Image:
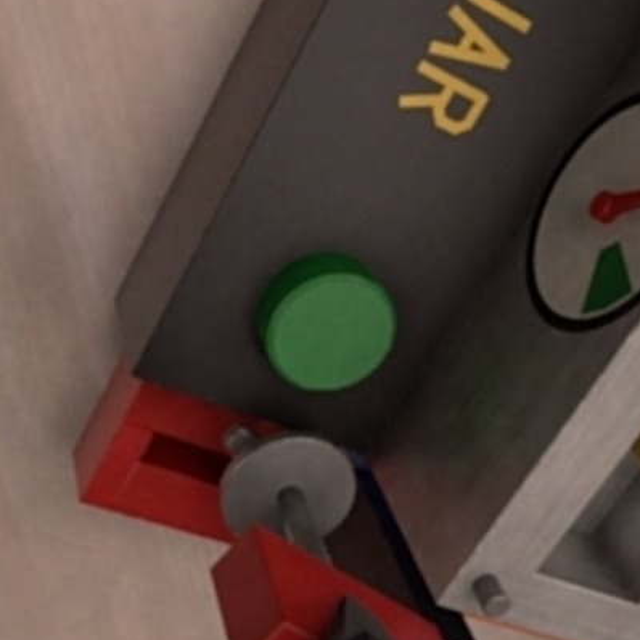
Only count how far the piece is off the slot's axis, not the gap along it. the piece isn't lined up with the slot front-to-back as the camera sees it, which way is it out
forward, toward the camera

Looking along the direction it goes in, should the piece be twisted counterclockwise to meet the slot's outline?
Yes.

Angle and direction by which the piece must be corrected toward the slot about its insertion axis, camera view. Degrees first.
13.0° counterclockwise

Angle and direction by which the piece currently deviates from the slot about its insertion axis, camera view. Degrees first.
13.0° clockwise

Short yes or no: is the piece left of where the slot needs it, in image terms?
No

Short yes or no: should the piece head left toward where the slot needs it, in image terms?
Yes
